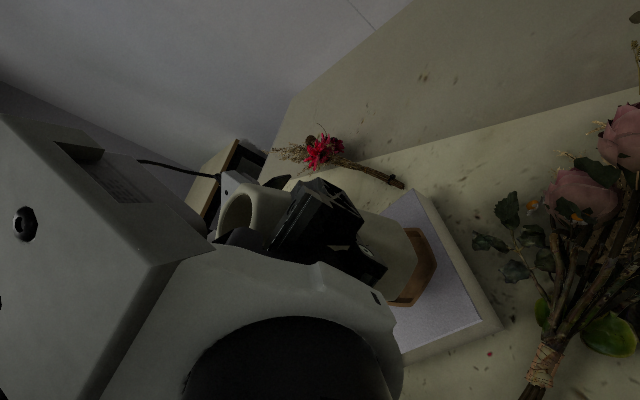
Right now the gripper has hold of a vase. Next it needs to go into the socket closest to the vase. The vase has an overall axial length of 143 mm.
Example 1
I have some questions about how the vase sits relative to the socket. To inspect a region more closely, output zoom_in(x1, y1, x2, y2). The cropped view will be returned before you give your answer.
zoom_in(110, 70, 440, 400)
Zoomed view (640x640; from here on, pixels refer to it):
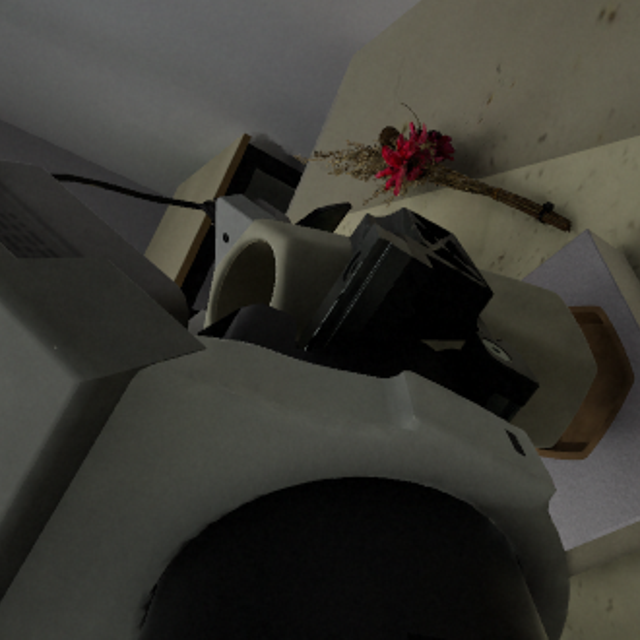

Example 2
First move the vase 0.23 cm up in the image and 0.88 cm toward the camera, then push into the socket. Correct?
Not yet. That move goes the wrong way. Tilt the vase's back end 5° up in the image and 13° away from the camera, pivoting on its leading end. Move the vase 0.23 cm up in the image and 0.88 cm away from the camera. Then guide it straight in.
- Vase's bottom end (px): [519, 366]
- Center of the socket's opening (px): [556, 378]
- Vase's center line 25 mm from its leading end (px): [488, 357]
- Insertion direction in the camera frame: [0.77, 0.41, 0.49]
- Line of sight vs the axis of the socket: 41°
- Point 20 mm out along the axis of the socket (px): [530, 366]
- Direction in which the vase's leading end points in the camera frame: [0.67, 0.29, 0.68]
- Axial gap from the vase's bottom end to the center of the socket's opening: 3.59 cm
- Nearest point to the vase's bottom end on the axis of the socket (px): [508, 355]
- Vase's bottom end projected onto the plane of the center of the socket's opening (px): [567, 388]
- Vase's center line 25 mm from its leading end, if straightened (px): [480, 348]
